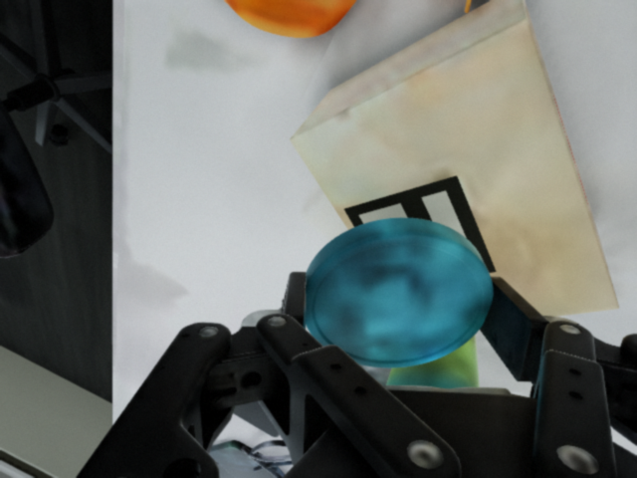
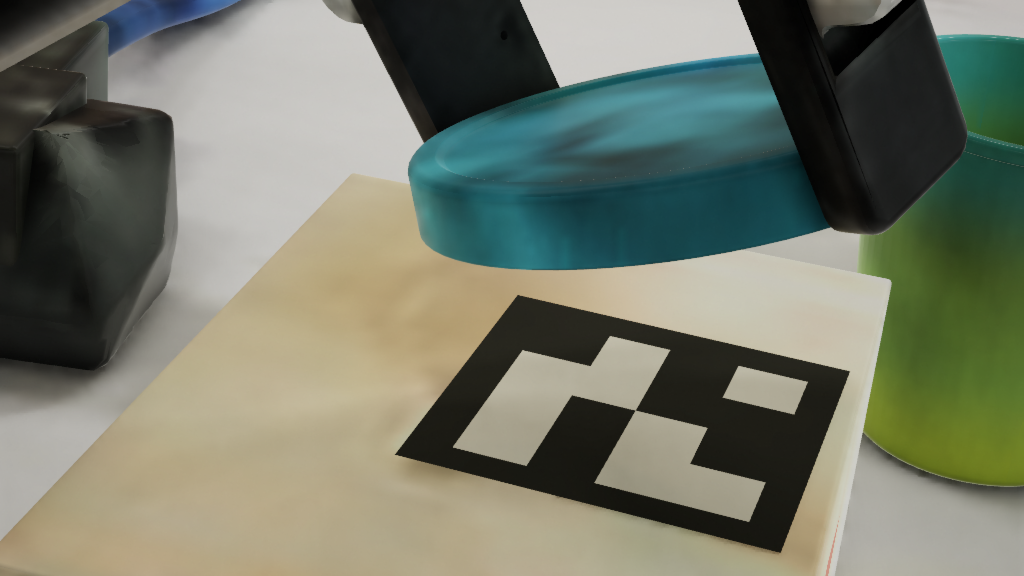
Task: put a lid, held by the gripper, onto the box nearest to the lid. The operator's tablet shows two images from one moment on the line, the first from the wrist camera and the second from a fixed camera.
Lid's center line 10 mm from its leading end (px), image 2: (672, 112)
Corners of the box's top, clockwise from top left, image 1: (286, 139), (527, 16), (621, 310), (415, 335)
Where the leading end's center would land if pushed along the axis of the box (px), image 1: (408, 233)
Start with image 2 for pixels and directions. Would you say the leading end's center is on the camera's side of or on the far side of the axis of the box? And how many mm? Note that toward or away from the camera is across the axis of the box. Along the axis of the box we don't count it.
6 mm to the camera's side
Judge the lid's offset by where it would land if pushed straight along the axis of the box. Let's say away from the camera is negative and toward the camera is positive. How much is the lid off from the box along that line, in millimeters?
+6 mm
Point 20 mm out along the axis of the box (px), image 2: (523, 270)
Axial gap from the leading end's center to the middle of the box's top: 38 mm
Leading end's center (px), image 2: (684, 185)
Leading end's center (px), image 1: (392, 292)
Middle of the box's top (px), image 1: (454, 224)
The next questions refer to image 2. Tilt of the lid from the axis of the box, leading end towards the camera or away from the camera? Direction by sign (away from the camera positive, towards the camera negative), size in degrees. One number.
-9
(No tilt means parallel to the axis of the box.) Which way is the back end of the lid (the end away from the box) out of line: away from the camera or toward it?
Away from the camera
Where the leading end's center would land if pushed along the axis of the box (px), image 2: (650, 431)
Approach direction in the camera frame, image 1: [0.32, -0.62, 0.72]
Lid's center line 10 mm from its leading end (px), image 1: (396, 310)
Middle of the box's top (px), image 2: (511, 393)
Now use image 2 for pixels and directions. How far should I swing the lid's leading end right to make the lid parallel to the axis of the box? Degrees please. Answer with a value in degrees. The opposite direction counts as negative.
-16
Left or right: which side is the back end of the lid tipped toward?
Left
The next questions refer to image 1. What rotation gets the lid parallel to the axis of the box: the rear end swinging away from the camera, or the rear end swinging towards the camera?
Away
